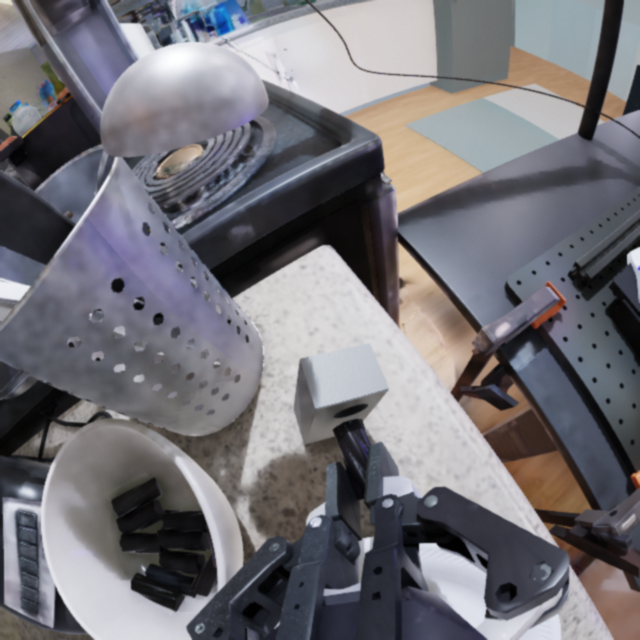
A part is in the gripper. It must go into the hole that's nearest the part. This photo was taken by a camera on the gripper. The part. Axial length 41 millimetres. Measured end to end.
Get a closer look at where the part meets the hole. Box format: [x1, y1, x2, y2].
[290, 380, 400, 490]
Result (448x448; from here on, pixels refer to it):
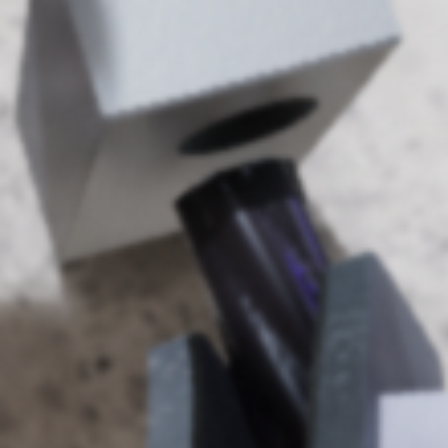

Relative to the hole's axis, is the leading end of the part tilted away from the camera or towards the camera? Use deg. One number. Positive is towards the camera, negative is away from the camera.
0

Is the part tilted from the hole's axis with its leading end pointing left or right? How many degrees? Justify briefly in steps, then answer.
Leading end at [232, 176]
20 mm back along its center line: [283, 321]
If it were straight, that would be at [283, 321]
The difference has a component of 0.3 px left
At about 8.08 px/mm, that's 0.3 / 8.08 = 0.0 mm
Its rear end leans asin(0.0 / 20) = 0° that way
Answer: 0°

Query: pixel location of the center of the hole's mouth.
[248, 127]

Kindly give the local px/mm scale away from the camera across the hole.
1.8

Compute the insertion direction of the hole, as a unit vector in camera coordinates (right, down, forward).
[-0.29, -0.81, 0.51]

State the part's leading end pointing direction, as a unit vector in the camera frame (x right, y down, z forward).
[-0.29, -0.81, 0.51]

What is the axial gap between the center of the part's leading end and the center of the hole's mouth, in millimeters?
4.3 mm

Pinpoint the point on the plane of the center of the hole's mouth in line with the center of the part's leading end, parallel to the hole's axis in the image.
[221, 146]

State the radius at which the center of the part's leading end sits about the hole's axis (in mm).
6.4 mm
